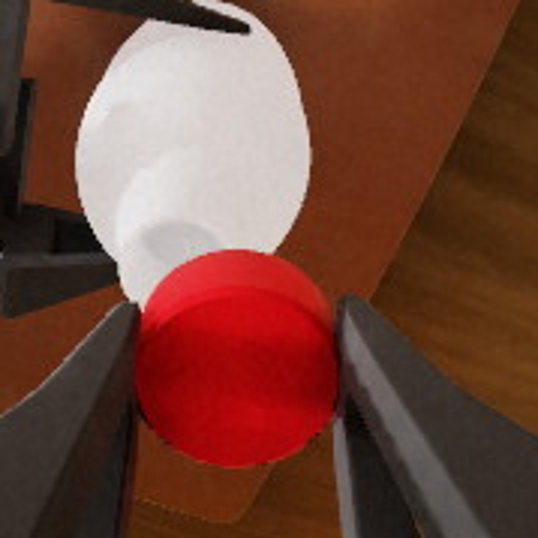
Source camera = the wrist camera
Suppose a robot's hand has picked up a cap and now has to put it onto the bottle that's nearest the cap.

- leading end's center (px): (236, 338)
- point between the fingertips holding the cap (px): (237, 332)
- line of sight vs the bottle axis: 23°
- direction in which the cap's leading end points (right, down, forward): [-0.01, -0.18, 0.98]
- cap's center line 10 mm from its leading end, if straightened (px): (237, 369)
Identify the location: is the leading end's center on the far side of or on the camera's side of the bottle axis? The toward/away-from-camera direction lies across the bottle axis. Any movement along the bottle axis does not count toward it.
camera's side
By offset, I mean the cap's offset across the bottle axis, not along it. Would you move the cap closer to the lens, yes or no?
No
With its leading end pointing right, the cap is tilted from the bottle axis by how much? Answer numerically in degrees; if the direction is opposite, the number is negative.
0
